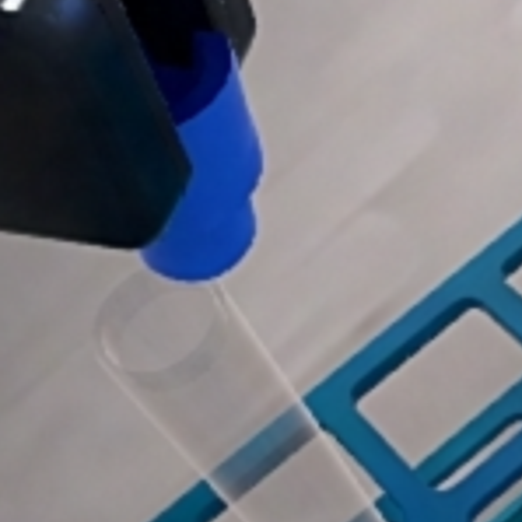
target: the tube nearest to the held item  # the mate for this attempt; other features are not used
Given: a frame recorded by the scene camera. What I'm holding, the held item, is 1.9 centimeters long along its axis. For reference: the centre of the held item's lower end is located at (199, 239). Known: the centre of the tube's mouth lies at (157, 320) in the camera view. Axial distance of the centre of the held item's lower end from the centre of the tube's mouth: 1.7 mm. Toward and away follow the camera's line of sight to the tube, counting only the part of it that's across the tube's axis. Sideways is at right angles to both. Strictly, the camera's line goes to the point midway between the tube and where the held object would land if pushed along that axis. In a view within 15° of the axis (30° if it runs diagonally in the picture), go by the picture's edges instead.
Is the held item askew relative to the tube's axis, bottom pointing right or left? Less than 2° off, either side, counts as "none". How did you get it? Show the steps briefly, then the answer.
Bottom at (199, 239)
10 mm back along its center line: (170, 155)
If it were straight, that would be at (145, 161)
The difference has a component of 23.3 px right
At about 13.23 px/mm, that's 23.3 / 13.23 = 1.8 mm
Its back end leans asin(1.8 / 10) = 10° that way, so its bottom points left
So: Left
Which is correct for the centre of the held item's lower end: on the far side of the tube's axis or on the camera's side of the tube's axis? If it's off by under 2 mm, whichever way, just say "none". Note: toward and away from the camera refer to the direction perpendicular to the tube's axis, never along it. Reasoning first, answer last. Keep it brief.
Bottom at (199, 239), tube at (157, 320)
Gap along the axis ≈ 1.7 mm
Pushed straight in, it lands at (207, 251)
Its miss has a component of 26.5 px away from the camera
Scale that way ≈ 8.92 px/mm
Offset = 26.5 / 8.92 = 3.0 mm
So: Far side
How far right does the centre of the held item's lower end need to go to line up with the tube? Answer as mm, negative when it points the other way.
-6.6
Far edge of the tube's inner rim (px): (132, 284)
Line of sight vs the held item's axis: 41°
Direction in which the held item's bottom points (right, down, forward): [0.09, 0.51, 0.85]
